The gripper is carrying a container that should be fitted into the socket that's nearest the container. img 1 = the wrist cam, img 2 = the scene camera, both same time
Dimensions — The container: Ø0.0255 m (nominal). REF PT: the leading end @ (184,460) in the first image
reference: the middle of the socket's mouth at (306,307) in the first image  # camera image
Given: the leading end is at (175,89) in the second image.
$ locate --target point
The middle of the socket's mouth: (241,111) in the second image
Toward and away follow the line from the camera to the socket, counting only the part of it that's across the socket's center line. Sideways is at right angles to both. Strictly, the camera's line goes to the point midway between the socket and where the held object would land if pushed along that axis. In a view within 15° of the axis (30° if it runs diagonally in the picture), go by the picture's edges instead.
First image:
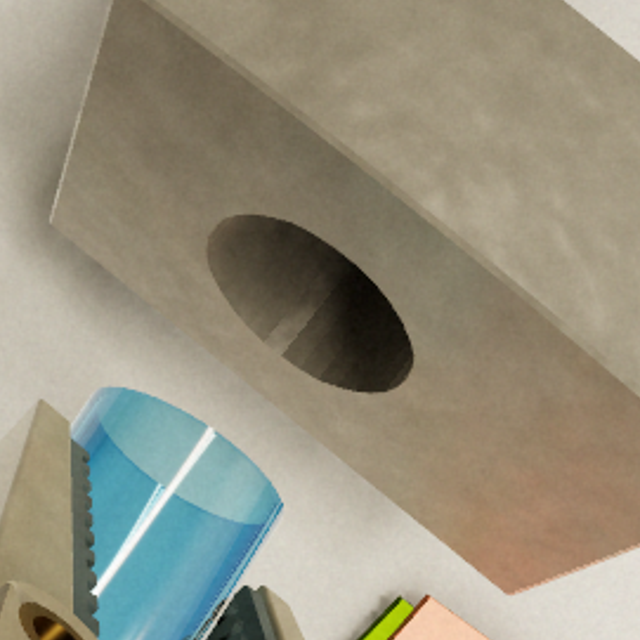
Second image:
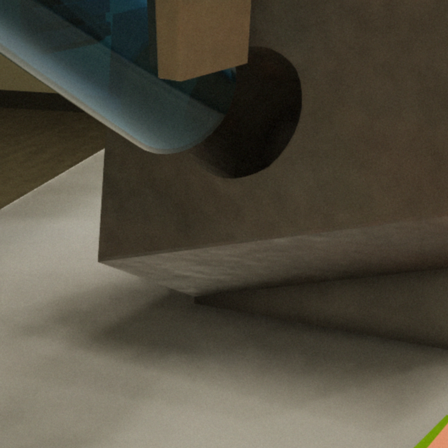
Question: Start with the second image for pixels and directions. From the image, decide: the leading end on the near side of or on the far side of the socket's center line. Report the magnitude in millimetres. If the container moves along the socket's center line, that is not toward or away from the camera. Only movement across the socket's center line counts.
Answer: near side, 2 mm
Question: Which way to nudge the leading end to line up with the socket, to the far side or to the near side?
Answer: far side
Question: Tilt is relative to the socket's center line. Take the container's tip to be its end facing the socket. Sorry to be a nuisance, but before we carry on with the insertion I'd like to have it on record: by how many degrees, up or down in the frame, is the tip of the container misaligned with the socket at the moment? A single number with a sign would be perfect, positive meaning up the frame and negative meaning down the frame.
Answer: -3°
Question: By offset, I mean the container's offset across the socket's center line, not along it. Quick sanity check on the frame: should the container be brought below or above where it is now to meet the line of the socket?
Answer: Above
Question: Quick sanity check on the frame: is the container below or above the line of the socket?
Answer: Below
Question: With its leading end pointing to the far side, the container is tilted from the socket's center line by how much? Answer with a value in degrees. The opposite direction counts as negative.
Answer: 4
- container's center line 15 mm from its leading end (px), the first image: (110,568)
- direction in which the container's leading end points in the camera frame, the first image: [0.56, -0.72, 0.41]
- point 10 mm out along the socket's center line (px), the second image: (213,93)
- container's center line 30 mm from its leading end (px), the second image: (78,17)
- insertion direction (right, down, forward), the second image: [0.40, 0.19, 0.89]
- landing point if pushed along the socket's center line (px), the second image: (241,129)
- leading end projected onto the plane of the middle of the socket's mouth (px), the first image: (297,320)
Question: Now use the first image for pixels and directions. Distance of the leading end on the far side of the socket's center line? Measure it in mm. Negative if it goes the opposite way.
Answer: 4
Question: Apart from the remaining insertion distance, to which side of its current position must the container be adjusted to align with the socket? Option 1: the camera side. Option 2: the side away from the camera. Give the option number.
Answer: 1
